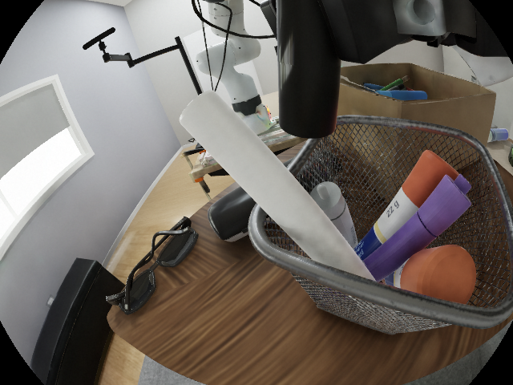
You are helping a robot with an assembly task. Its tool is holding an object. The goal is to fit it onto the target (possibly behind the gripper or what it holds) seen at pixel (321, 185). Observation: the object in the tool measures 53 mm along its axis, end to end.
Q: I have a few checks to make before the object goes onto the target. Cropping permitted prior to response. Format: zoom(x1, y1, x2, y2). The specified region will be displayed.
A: zoom(140, 0, 390, 250)
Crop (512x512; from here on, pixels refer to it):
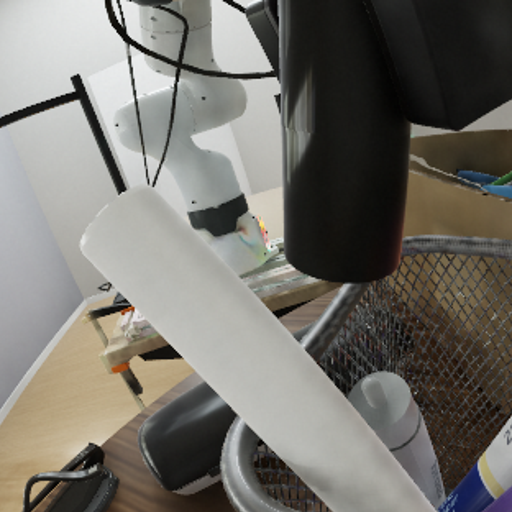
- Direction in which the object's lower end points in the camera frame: [0.10, 0.67, 0.74]

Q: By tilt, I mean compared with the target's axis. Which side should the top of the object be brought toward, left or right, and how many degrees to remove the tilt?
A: Left, 12°

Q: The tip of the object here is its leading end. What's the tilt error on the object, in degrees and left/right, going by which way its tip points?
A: 12° left
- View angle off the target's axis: 49 degrees
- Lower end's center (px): (341,253)

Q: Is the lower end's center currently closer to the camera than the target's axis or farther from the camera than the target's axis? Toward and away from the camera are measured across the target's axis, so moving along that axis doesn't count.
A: Closer

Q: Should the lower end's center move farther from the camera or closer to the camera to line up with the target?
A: Farther
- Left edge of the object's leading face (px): (283,251)

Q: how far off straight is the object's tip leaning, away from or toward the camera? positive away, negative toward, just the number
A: +6°

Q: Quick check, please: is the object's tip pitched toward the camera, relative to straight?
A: No
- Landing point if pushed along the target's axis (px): (361,385)
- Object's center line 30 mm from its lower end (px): (345,60)
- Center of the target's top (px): (370,380)
